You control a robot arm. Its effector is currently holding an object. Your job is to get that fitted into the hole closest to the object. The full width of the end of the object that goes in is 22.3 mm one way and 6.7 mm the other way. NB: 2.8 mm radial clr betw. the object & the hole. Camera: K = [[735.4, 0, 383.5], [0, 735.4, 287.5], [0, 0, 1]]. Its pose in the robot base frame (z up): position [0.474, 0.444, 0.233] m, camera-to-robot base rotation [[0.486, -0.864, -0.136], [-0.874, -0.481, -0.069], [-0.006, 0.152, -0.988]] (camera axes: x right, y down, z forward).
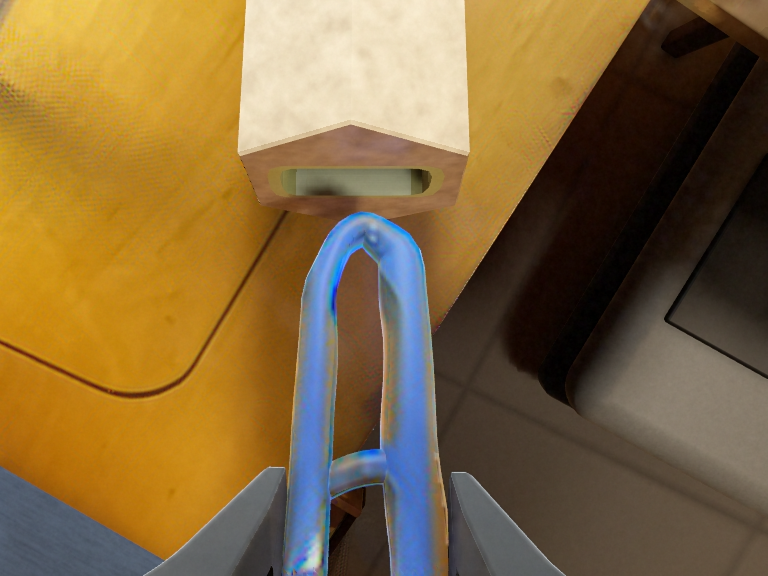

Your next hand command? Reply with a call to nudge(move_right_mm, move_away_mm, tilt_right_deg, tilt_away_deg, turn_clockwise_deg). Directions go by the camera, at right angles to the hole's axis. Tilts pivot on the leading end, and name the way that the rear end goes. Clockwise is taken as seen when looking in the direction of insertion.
nudge(-1.7, 3.3, 0, 4, -1)
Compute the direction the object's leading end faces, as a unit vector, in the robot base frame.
[0.77, 0.43, -0.47]
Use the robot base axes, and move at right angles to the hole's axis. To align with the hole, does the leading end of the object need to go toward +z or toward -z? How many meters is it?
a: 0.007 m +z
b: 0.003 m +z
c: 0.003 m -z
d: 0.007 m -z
c
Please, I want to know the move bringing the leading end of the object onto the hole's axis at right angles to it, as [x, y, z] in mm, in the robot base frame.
[-2.1, 1.0, -3.0]
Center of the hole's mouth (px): [356, 182]
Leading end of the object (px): [365, 217]
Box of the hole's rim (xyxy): [280, 168, 432, 195]
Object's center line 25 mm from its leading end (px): [363, 353]
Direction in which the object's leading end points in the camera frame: [0.00, -0.94, 0.33]
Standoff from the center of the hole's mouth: 0.008 m
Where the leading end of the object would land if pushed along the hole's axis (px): [365, 175]
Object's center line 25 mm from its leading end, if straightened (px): [364, 355]
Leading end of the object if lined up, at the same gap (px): [355, 223]
